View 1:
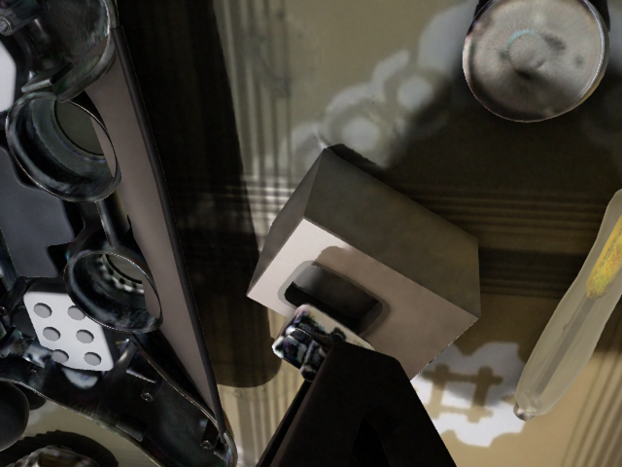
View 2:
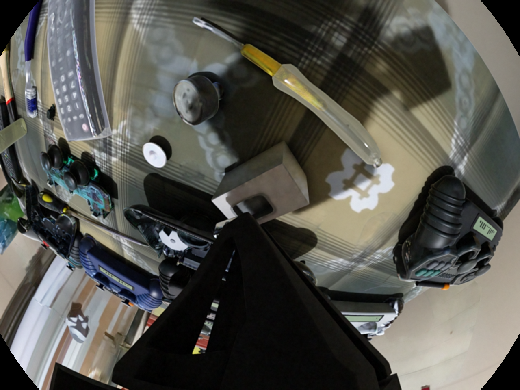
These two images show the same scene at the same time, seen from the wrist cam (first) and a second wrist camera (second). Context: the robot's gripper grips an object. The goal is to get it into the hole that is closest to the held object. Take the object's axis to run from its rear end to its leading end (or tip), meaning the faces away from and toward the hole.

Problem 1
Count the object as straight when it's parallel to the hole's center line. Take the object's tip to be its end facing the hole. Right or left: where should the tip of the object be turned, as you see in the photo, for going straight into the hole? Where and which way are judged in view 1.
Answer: left
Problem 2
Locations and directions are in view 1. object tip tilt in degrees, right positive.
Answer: 7
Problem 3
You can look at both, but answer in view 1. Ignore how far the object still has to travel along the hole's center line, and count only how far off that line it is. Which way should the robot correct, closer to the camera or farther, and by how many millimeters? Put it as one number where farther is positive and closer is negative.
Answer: +6.8 mm
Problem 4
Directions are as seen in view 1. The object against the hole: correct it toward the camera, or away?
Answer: away
